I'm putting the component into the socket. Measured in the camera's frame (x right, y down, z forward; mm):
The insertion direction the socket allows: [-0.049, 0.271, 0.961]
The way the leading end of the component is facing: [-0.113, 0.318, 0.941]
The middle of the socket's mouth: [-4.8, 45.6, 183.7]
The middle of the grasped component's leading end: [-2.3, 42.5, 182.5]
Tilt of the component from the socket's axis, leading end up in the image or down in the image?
down
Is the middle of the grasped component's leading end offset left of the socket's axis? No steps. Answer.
no
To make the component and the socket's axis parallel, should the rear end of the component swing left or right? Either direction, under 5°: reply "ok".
ok
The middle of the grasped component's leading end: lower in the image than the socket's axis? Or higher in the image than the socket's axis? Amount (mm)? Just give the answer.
higher, 2.6 mm
